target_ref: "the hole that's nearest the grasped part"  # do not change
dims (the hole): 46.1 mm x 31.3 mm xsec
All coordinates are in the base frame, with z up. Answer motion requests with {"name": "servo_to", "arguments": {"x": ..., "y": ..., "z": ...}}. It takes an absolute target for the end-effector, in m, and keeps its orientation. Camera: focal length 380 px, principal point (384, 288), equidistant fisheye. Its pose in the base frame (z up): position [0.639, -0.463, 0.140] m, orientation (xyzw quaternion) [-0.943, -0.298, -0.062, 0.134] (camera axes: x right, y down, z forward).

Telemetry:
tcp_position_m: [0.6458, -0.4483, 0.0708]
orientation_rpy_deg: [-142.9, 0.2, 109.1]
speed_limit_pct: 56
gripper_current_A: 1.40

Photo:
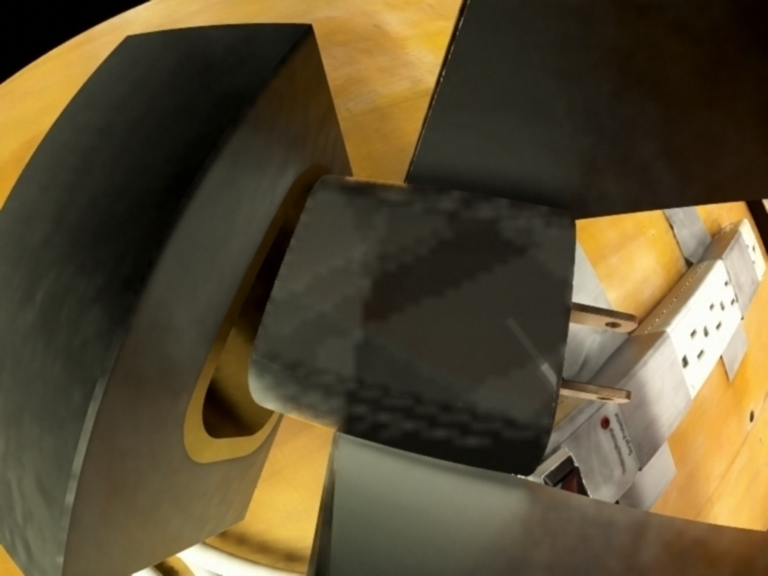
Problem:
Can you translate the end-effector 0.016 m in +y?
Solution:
{"name": "servo_to", "arguments": {"x": 0.6458, "y": -0.4323, "z": 0.0708}}
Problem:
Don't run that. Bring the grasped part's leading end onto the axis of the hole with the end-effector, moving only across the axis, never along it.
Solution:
{"name": "servo_to", "arguments": {"x": 0.6476, "y": -0.4545, "z": 0.0694}}
